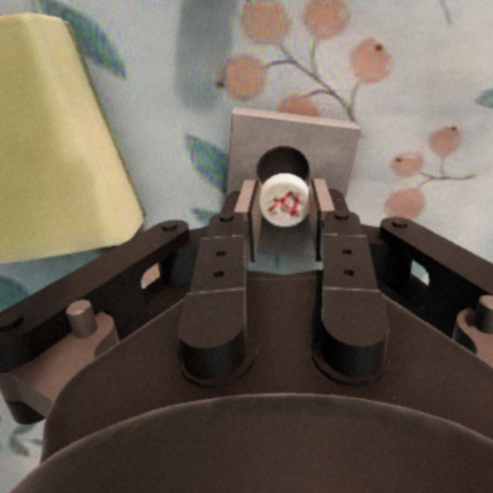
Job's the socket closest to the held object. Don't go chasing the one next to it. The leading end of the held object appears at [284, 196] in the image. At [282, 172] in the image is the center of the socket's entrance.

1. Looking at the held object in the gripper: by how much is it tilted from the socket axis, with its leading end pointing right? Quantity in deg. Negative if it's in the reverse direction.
3.4
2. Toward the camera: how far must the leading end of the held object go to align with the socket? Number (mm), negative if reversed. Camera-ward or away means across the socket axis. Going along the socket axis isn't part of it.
10.7
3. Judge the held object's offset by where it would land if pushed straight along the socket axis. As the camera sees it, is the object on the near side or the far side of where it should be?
the far side
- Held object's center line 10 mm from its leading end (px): [284, 205]
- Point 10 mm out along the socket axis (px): [284, 179]
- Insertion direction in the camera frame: [-0.05, -0.39, 0.92]
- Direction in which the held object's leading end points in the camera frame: [0.00, -0.41, 0.91]
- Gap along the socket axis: 3.9 mm
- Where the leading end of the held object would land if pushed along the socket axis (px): [284, 192]
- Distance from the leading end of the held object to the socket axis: 10.7 mm
